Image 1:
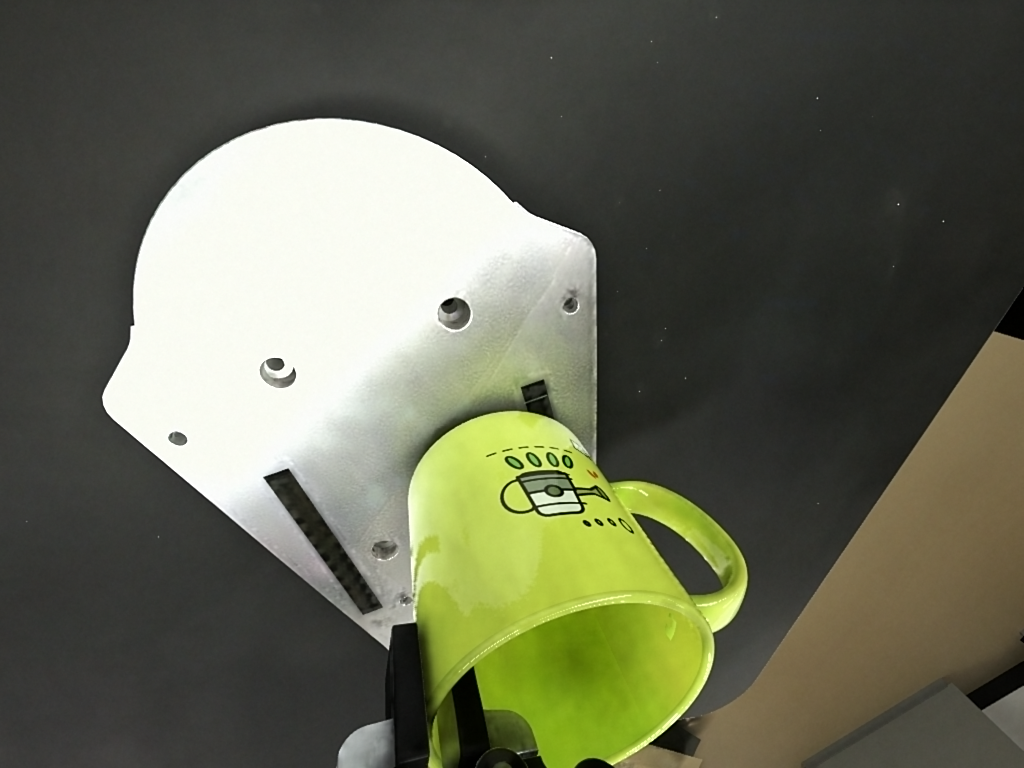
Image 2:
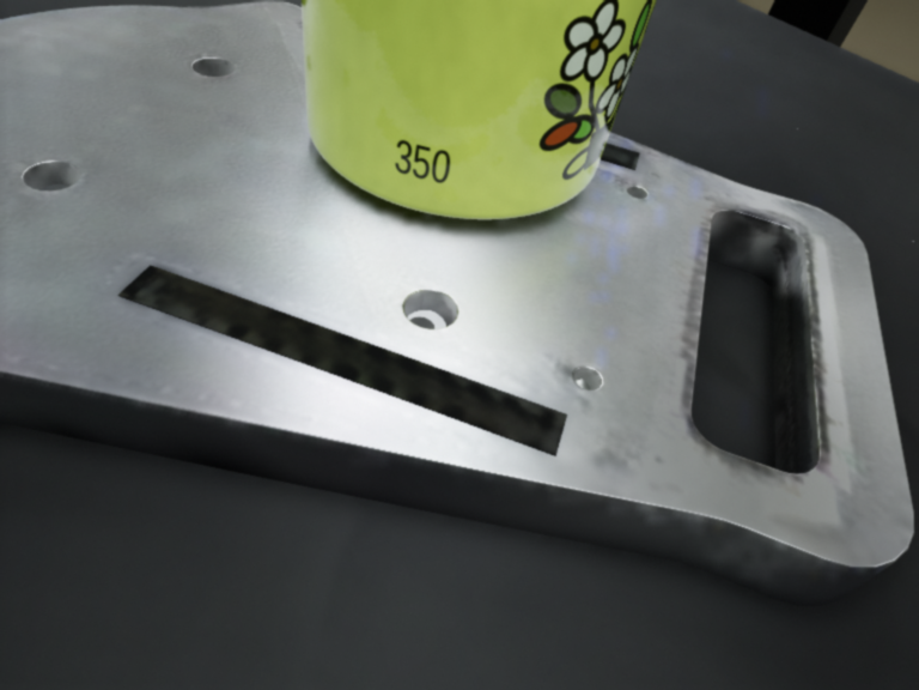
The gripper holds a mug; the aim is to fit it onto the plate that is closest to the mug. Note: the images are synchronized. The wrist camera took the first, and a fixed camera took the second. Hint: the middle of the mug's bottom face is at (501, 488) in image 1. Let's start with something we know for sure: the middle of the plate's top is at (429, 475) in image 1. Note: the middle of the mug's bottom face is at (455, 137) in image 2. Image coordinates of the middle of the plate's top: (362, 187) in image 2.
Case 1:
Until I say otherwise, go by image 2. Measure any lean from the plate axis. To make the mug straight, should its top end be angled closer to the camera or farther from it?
It should be angled closer to the camera.
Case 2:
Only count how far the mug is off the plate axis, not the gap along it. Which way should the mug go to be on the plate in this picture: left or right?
left
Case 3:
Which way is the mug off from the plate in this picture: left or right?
right
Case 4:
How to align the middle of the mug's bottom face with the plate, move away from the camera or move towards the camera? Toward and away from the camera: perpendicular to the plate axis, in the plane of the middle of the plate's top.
Towards
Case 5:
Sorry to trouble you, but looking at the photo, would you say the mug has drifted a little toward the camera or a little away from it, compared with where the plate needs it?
away
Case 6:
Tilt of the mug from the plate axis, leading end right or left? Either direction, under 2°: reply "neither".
neither
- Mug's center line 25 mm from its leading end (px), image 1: (514, 526)
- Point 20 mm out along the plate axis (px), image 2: (364, 119)
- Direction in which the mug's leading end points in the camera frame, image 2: [-0.14, 0.67, 0.73]
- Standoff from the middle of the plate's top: 5.8 mm
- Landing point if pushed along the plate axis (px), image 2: (452, 154)
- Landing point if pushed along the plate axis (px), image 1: (498, 480)
